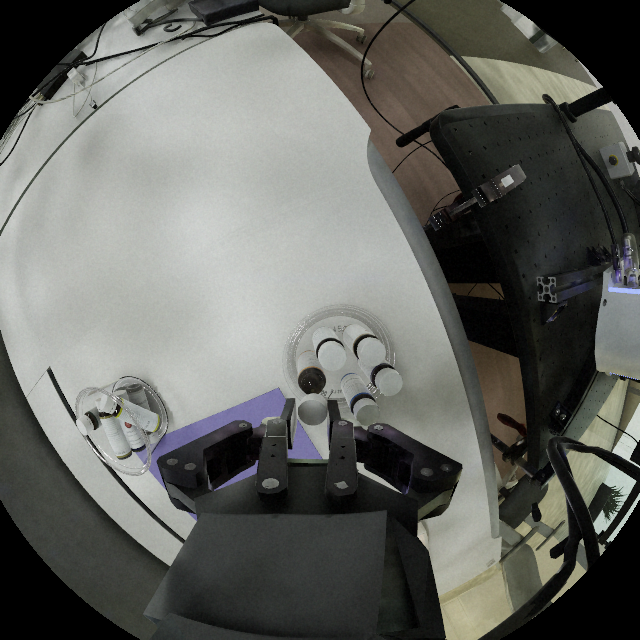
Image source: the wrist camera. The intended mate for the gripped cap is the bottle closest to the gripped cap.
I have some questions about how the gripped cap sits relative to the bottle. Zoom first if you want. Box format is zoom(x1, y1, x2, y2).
zoom(260, 340, 360, 440)
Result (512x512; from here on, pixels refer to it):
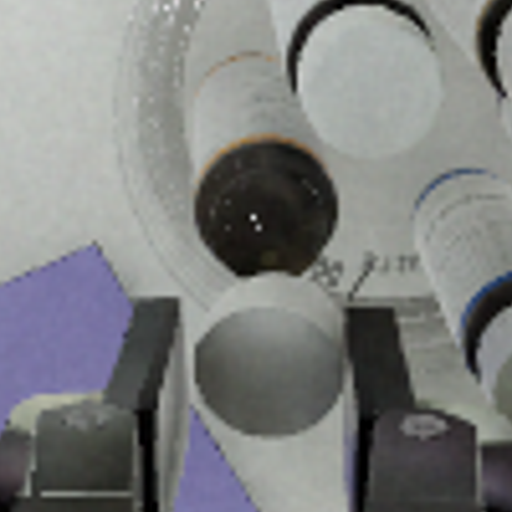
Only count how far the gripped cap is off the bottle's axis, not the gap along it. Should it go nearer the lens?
Yes
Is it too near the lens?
No
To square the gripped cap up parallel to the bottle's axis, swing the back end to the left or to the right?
right
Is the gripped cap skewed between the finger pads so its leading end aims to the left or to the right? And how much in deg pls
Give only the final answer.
right, 5°
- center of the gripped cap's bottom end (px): [276, 335]
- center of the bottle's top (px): [269, 233]
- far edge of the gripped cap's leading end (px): [284, 396]
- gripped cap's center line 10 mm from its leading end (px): [270, 364]
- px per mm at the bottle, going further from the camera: 5.8
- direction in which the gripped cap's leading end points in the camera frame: [0.08, -0.08, 0.99]
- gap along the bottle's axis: 16 mm
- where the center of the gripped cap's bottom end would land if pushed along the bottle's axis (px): [271, 292]
